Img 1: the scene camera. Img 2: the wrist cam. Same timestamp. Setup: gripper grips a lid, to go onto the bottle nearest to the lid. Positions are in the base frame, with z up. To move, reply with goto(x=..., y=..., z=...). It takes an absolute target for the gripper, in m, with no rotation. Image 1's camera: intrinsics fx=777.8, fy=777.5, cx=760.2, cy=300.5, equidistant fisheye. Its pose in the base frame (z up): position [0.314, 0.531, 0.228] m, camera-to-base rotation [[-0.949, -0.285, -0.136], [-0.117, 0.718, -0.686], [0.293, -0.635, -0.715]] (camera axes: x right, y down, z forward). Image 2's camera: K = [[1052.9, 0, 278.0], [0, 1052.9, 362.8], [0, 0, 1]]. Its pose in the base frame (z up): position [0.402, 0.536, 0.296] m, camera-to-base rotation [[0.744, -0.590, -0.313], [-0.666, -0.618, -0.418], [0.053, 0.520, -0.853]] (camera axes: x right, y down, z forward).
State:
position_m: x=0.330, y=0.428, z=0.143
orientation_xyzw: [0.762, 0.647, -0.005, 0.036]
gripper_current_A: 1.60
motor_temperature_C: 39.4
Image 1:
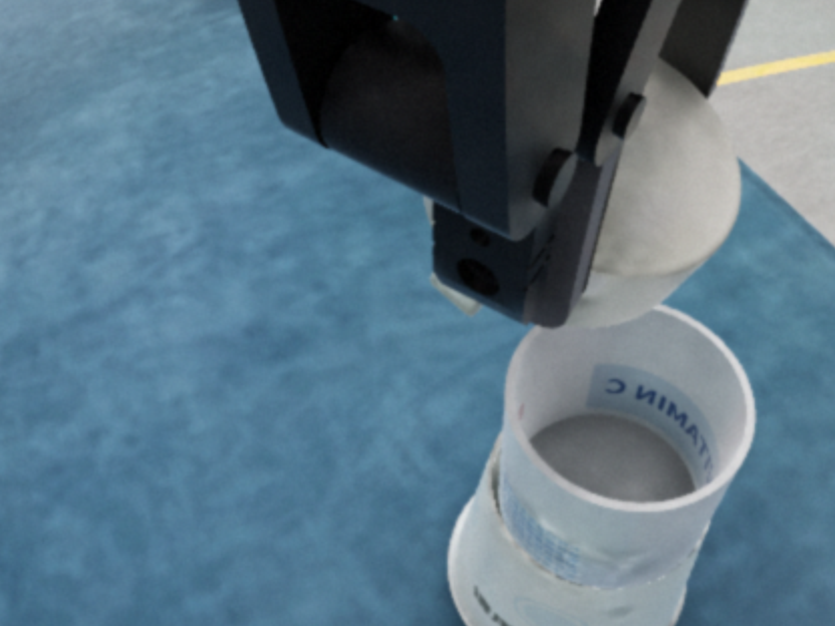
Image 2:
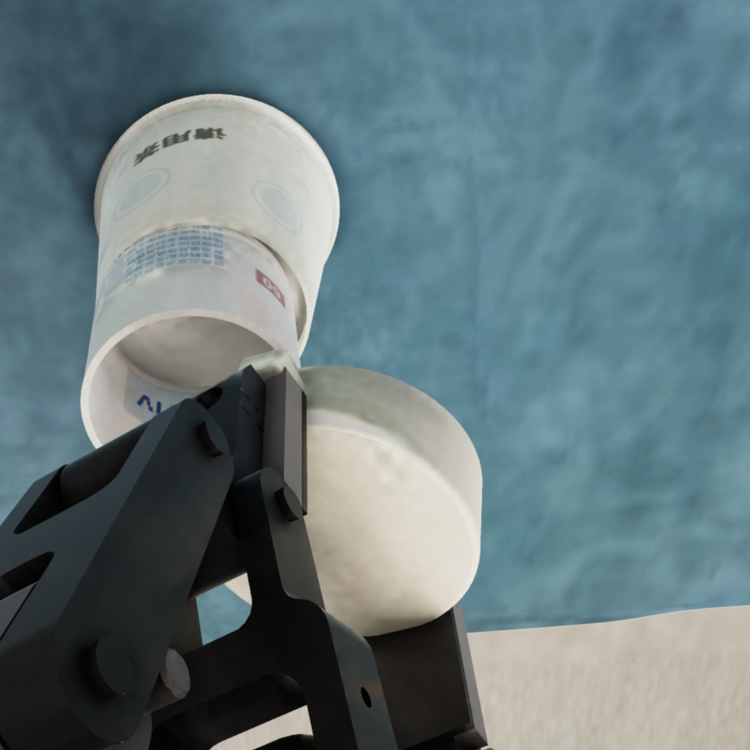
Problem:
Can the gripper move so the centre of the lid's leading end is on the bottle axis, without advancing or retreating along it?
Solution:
goto(x=0.307, y=0.448, z=0.143)
